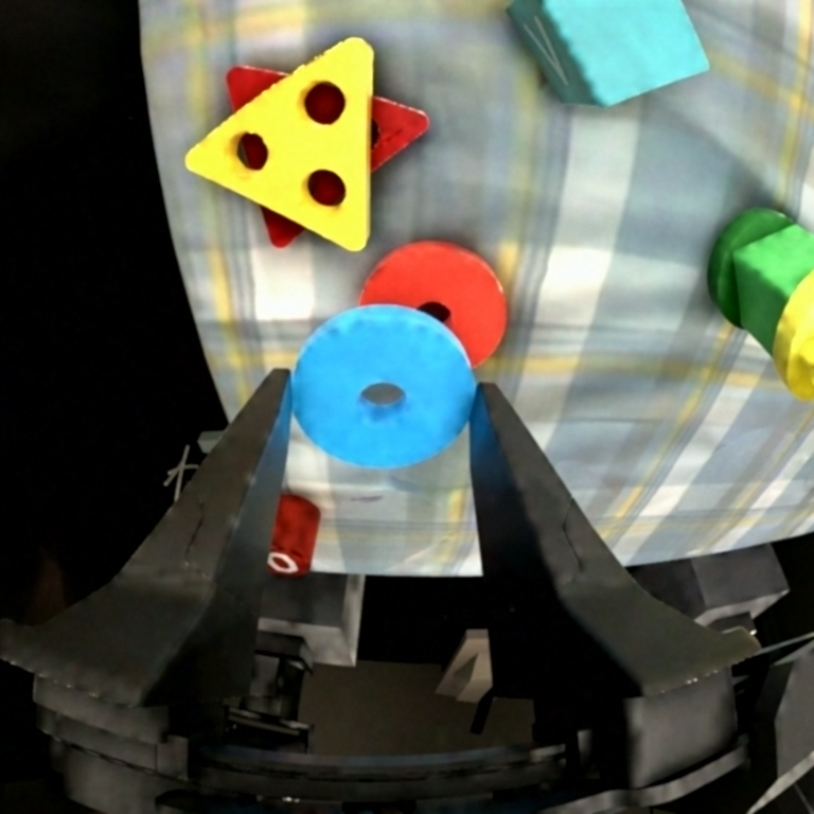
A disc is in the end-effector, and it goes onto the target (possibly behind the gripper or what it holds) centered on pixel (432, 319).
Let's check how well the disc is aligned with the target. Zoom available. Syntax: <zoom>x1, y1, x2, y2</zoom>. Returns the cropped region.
<zoom>240, 180, 660, 600</zoom>
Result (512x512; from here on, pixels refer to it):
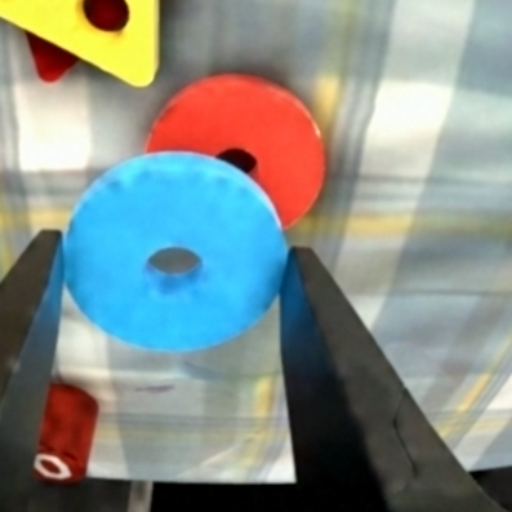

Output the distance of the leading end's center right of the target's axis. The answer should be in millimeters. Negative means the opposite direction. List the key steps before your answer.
Leading end at [174, 249], target at [234, 170]
Gap along the axis ≈ 27.0 mm
Pushed straight on, it lands at [184, 182]
Its miss has a component of 49.4 px left
Scale that way ≈ 4.1 px/mm
Offset = 49.4 / 4.1 = 12.0 mm
Final answer: -12.0

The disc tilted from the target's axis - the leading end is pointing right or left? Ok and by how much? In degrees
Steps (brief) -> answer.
Leading end at [174, 249]
10 mm back along its center line: [174, 280]
If it were straight, that would be at [169, 282]
The difference has a component of 5.0 px right
At about 5.27 px/mm, that's 5.0 / 5.27 = 0.9 mm
Its tail end leans asin(0.9 / 10) = 5° that way, so its leading end points left
Final answer: Left, 5 degrees

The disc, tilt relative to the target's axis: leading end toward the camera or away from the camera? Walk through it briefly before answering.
Leading end at [174, 249]
10 mm back along its center line: [174, 280]
If it were straight, that would be at [169, 282]
The difference has a component of 2.3 px toward the camera
At about 3.96 px/mm, that's 2.3 / 3.96 = 0.6 mm
Its tail end leans asin(0.6 / 10) = 3° that way, so its leading end points away from the camera
Final answer: Away

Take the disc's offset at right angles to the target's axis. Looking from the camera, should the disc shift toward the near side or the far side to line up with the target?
Near side

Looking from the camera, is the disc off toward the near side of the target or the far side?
Far side

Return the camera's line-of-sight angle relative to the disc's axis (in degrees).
35 degrees

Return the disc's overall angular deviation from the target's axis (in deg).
6 degrees
